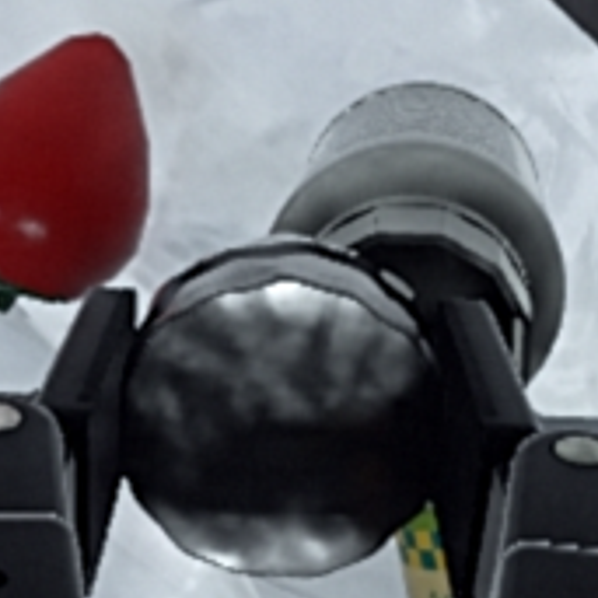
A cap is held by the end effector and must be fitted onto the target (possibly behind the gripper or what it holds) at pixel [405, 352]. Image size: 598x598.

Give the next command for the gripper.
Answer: Tilt the cap's rear end 7° to the left and 3° further from the camera, pivoting on its leading end. Shift the cap 14 mm to the right and 4 mm nearer to the camera. Then push it straight on.

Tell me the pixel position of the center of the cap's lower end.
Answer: [283, 387]

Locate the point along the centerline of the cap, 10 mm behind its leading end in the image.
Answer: [281, 420]

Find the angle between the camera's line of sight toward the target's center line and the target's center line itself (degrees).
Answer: 23

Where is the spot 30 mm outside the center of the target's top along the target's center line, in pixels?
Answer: [393, 459]

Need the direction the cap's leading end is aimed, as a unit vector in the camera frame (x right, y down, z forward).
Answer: [0.07, -0.16, 0.99]

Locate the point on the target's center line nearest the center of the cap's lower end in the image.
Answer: [402, 382]

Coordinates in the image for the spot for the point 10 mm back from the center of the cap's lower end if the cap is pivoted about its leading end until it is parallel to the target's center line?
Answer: [270, 422]

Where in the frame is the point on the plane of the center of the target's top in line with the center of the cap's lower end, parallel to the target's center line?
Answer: [293, 358]
